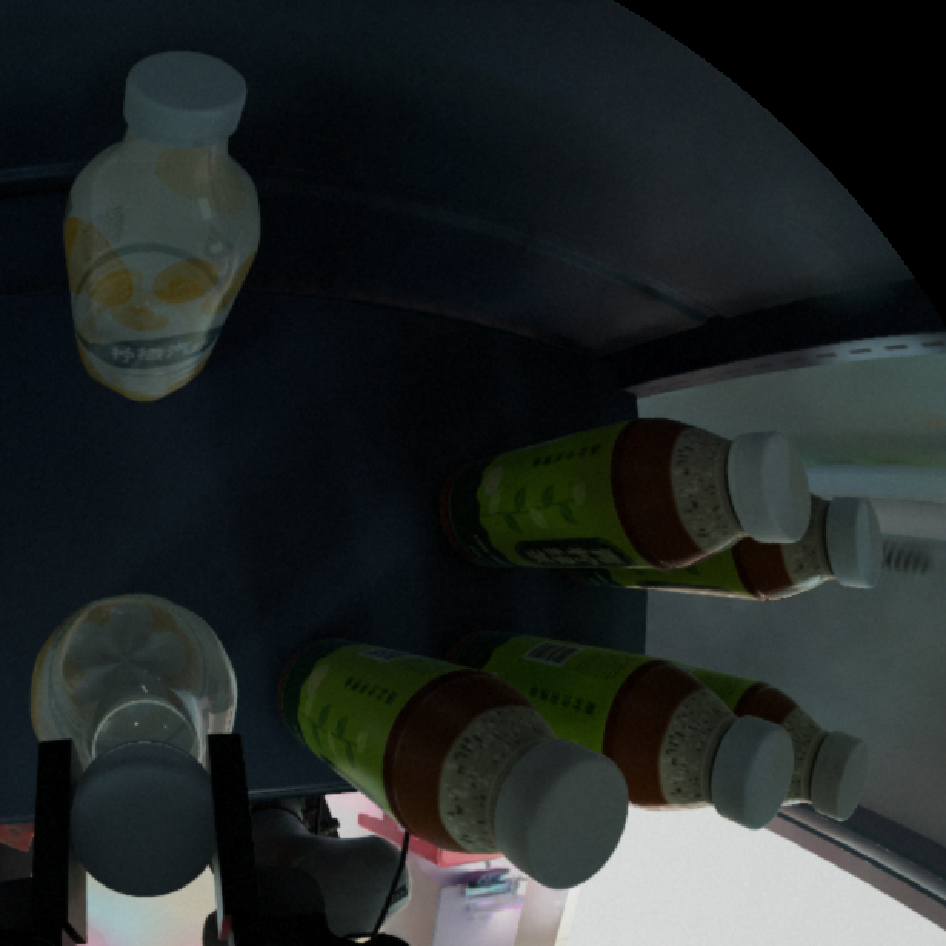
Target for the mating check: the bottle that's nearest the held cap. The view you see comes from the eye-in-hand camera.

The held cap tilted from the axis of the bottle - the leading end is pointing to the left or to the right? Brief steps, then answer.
Leading end at (145, 806)
10 mm back along its center line: (145, 823)
If it were straight, that would be at (147, 823)
The difference has a component of 2.8 px to the left
At about 5.04 px/mm, that's 2.8 / 5.04 = 0.6 mm
Its back end leans asin(0.6 / 10) = 3° that way, so its leading end points to the right
Answer: right

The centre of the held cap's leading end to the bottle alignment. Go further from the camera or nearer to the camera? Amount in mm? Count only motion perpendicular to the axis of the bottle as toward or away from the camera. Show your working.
Leading end at (145, 806), bottle at (145, 753)
Gap along the axis ≈ 2.4 mm
Pushed straight on, it lands at (144, 802)
Its miss has a component of 48.6 px further from the camera
Scale that way ≈ 4.45 px/mm
Offset = 48.6 / 4.45 = 10.9 mm
Answer: nearer, 10.9 mm
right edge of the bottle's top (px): (202, 743)
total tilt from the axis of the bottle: 3 deg
